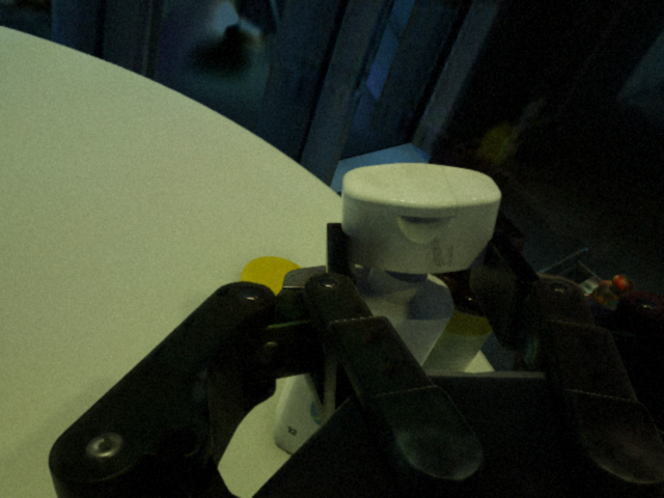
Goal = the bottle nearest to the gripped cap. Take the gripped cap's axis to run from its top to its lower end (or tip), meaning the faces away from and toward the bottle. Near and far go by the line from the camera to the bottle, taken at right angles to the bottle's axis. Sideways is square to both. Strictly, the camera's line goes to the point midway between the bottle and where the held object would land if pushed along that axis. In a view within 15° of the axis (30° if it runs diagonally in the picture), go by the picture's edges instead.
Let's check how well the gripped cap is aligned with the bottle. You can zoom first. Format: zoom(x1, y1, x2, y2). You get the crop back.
zoom(340, 120, 560, 340)
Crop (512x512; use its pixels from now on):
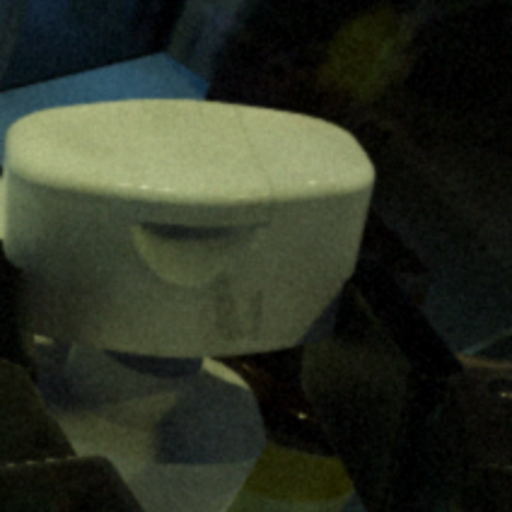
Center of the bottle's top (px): [146, 333]
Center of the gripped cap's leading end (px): [168, 297]
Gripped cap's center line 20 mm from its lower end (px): [185, 164]
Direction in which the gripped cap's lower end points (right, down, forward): [-0.03, 0.85, 0.52]
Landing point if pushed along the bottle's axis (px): [144, 346]
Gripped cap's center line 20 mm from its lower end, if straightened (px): [226, 178]
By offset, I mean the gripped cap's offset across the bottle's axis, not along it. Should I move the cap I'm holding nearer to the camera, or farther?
I should move it farther.
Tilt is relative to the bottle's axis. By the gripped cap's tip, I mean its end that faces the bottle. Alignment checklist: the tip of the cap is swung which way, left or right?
right
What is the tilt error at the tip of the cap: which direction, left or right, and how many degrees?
Right, 16°
